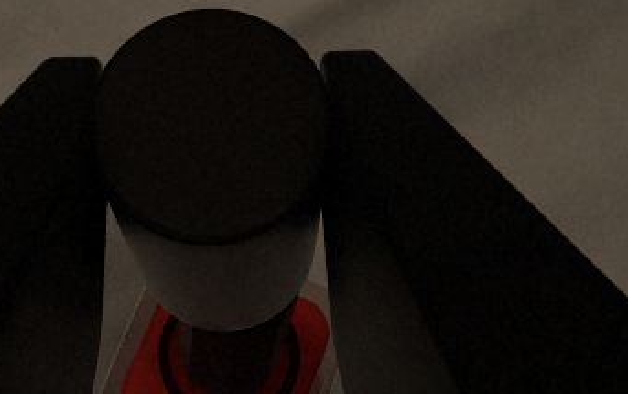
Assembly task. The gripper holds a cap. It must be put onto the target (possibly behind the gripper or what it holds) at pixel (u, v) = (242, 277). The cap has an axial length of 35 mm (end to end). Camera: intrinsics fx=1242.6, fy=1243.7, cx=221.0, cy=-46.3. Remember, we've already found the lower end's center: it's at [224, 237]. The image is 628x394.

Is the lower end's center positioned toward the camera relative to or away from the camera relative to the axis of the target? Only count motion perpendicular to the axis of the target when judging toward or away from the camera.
toward
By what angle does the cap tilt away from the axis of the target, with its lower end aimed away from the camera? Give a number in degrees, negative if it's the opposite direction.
6.6
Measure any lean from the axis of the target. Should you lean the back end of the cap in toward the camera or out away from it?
away
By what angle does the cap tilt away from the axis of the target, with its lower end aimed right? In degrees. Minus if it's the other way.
3.1
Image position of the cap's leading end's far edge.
[236, 150]
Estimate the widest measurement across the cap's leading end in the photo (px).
182
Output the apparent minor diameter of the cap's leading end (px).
180
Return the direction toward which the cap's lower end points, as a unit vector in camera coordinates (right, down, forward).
[0.03, 0.44, 0.90]
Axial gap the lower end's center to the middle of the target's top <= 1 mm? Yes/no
no
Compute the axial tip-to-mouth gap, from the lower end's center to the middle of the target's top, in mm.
19.7
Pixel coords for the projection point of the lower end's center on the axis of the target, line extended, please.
[252, 212]
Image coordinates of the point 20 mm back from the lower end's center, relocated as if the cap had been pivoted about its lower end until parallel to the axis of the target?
[234, 152]
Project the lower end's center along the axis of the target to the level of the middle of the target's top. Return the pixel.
[217, 300]
